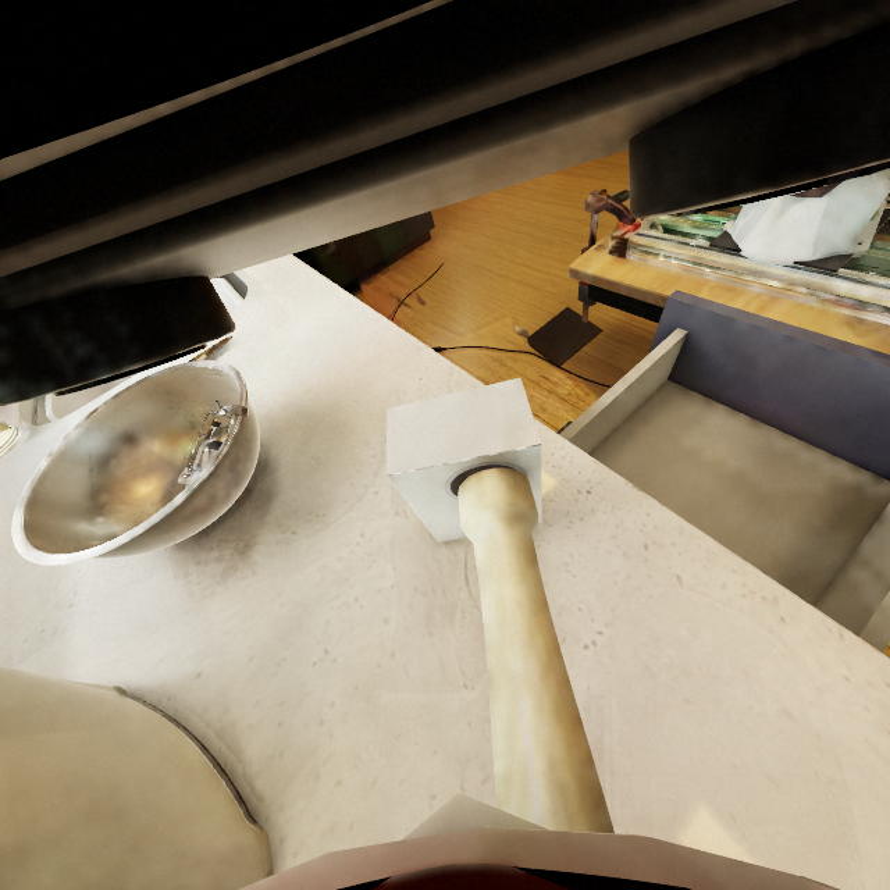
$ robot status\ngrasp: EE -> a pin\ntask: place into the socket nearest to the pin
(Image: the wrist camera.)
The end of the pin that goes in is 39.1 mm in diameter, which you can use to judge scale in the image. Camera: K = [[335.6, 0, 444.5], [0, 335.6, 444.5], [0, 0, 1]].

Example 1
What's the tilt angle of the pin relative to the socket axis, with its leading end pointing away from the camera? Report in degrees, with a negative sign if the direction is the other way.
5
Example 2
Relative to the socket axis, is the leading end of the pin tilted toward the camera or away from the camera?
Away
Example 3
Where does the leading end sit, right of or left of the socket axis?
Right
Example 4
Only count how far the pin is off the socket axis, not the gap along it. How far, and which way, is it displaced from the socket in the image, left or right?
4 mm right
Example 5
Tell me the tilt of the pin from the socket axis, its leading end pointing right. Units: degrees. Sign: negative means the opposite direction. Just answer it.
1
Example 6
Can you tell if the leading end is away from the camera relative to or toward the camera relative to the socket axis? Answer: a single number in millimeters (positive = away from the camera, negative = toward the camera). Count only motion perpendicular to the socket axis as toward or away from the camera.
-2
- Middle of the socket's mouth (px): (485, 484)
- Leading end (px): (493, 487)
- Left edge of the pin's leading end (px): (458, 492)
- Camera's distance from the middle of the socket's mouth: 18.9 cm
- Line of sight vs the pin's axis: 58°
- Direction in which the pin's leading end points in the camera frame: [-0.06, -0.76, 0.65]
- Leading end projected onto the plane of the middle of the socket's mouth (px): (492, 481)
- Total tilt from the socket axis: 5°
